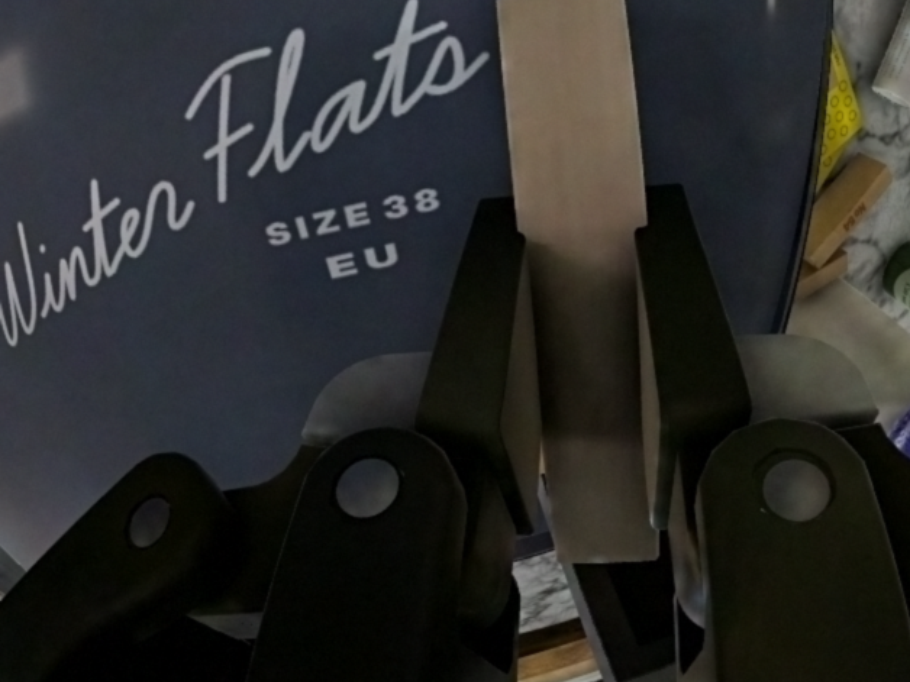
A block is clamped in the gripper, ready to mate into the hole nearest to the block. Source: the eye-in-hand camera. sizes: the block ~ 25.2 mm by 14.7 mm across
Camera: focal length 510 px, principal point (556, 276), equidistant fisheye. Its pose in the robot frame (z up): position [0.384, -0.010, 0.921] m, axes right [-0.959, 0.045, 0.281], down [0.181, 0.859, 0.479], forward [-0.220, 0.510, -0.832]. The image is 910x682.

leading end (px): (608, 513)
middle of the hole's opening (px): (651, 582)
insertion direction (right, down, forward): [0.07, 0.85, 0.52]
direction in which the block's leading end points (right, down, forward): [0.09, 0.98, 0.17]
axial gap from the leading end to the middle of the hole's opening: 30 mm
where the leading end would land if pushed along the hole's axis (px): (607, 586)
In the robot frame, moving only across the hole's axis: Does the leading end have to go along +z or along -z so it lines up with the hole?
+z
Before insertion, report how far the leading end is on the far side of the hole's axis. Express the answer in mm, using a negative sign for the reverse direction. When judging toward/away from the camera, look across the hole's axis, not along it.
-2
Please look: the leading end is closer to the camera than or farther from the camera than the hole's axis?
closer
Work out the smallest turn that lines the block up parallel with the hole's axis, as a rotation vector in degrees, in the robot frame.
[-21, -1, 4]
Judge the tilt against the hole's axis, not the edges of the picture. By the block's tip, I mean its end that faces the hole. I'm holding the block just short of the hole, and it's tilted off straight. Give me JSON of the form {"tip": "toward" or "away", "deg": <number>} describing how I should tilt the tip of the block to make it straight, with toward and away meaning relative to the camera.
{"tip": "away", "deg": 21}
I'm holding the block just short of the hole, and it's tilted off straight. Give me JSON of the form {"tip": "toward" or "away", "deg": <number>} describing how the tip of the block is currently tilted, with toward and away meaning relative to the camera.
{"tip": "toward", "deg": 21}
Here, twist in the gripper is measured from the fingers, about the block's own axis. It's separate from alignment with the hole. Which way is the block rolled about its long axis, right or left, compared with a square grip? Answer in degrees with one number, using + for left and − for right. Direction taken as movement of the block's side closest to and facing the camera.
1
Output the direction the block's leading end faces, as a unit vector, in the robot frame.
[0.05, 0.93, 0.36]
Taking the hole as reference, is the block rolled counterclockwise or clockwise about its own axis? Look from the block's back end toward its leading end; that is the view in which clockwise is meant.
clockwise
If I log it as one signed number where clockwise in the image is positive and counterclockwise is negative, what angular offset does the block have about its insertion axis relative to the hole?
20°
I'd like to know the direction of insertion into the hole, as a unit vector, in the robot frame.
[-0.03, 1.00, 0.00]
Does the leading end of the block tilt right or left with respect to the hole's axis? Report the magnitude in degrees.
5 degrees right
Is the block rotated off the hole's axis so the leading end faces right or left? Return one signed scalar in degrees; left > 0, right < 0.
-5
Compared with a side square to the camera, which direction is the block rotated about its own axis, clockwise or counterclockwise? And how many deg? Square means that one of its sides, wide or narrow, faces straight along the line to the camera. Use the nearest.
3 degrees clockwise
